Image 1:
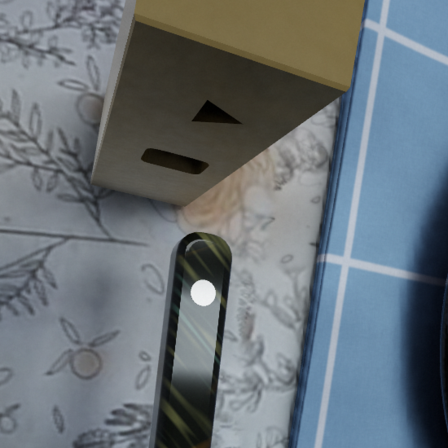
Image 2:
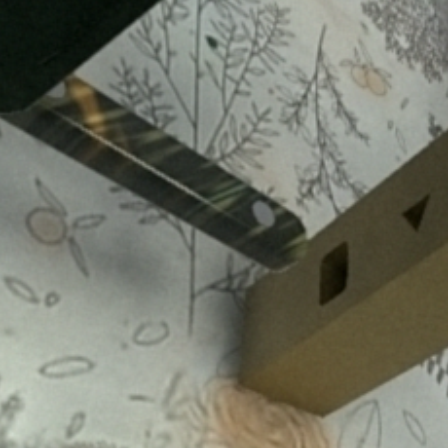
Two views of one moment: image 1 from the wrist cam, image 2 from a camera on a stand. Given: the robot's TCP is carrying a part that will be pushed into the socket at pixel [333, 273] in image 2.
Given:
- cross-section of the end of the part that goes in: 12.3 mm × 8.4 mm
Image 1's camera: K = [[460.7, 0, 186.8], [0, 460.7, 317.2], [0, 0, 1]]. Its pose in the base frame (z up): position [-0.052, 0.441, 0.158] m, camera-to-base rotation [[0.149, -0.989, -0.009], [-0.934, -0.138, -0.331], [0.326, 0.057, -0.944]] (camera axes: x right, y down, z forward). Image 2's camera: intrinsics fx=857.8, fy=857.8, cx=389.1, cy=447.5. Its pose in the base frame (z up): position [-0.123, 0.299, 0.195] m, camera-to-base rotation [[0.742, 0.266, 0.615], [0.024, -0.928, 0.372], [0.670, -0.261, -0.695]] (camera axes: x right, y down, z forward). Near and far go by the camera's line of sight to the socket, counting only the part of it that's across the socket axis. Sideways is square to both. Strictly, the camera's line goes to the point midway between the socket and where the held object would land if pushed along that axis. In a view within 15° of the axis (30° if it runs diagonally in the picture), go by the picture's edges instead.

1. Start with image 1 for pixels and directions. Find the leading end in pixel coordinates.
(203,235)
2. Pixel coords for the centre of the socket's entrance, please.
(174,162)
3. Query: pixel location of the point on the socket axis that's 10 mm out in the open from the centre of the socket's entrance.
(167,204)
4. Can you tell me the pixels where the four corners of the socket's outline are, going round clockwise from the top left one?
(147,146), (211,163), (198,175), (139,160)
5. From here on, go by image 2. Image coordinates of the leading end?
(297,251)
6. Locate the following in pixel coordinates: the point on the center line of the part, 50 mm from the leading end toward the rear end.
(86,124)
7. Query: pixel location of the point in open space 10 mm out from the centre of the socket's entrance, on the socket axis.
(299,255)
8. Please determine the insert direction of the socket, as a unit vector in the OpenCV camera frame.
[0.74, 0.28, 0.61]
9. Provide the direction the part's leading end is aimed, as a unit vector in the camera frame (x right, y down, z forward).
[0.67, 0.29, 0.68]
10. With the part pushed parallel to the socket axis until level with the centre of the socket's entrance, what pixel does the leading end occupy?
(356,282)
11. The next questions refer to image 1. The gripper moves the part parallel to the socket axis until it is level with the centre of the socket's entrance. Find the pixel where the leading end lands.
(216,159)
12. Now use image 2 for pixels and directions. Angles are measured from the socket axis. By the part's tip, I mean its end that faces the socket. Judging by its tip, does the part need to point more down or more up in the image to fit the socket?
up
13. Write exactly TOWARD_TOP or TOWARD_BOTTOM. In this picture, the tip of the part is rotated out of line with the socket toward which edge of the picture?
TOWARD_BOTTOM
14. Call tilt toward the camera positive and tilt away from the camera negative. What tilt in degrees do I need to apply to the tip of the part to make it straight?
+5°
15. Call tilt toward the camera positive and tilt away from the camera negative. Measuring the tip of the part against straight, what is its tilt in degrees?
-5°
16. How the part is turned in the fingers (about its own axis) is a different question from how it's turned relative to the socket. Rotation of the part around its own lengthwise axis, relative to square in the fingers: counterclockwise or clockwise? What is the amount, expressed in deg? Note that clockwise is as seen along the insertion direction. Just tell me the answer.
Clockwise, 6°
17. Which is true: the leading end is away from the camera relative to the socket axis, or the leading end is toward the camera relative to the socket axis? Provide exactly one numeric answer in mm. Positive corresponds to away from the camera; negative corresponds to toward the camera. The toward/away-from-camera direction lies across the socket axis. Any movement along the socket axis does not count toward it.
-11.4
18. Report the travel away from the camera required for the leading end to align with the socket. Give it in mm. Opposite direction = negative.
+11.4
